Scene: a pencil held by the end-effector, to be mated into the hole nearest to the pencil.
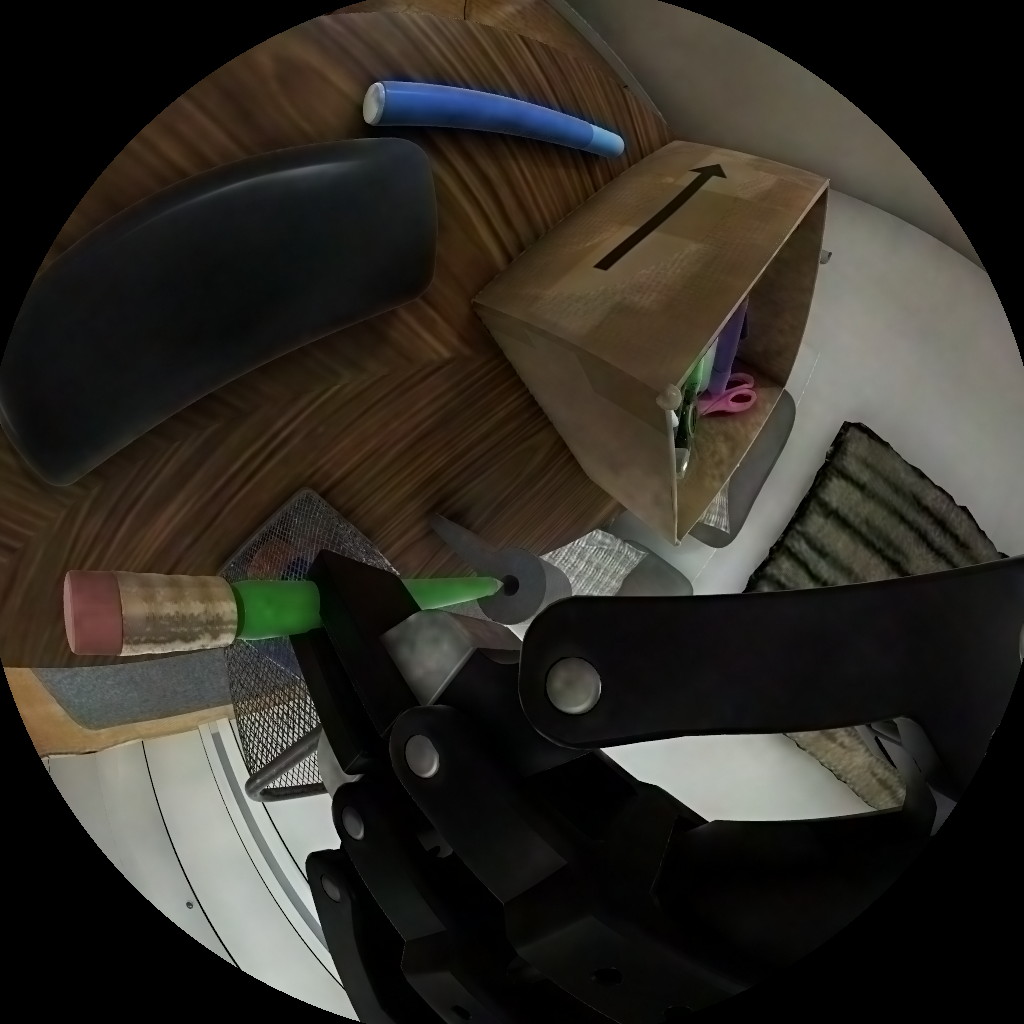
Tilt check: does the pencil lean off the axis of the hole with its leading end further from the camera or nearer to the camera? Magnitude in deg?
12.2° further
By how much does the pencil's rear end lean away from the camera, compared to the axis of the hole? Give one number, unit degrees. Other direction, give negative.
-12.2
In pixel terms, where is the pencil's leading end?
(502, 583)
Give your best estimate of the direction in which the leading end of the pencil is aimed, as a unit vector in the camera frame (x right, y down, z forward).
[0.23, 0.15, 0.96]
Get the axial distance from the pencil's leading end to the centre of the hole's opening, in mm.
2.6
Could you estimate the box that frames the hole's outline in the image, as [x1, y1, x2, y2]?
[499, 574, 519, 596]
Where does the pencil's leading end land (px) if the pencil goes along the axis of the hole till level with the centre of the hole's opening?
(504, 584)
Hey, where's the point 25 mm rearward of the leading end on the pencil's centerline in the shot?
(488, 585)
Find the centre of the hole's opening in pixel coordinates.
(509, 585)
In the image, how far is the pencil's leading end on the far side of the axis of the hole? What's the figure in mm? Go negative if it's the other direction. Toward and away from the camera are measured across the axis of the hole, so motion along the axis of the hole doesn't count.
+2.8
